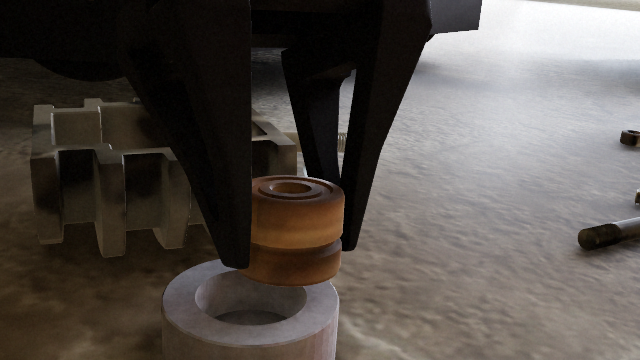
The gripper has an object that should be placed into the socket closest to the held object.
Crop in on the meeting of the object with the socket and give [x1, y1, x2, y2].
[150, 70, 440, 360]
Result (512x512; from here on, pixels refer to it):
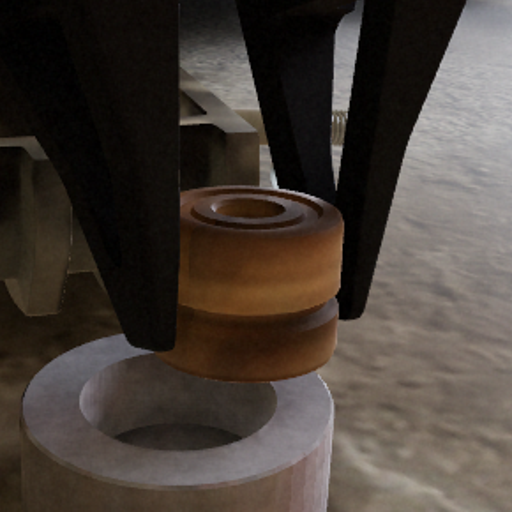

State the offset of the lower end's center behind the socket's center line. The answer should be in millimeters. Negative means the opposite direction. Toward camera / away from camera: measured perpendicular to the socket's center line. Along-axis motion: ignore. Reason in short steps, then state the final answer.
Lower end at (243, 347), socket at (179, 397)
Gap along the axis ≈ 7.2 mm
Pushed straight in, it lands at (241, 383)
Its miss has a component of 15.3 px away from the viewer
Scale that way ≈ 2.78 px/mm
Offset = 15.3 / 2.78 = 5.5 mm
=> 5.5

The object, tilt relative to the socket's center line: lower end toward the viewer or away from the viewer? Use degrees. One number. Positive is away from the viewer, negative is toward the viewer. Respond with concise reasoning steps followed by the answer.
If it were straight, the object would be seen about 63° from end-on
It's seen about 67° from end-on
Its top leans 67 - 63 = 4° away from the viewer, so its lower end points toward the viewer
=> -4
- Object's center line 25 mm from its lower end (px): (248, 214)
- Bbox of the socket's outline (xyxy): [79, 351, 276, 451]
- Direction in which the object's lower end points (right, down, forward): [-0.05, 0.97, 0.26]
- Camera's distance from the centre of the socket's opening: 20.5 cm
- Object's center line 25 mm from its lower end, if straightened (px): (249, 218)
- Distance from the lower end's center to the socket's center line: 12.3 mm
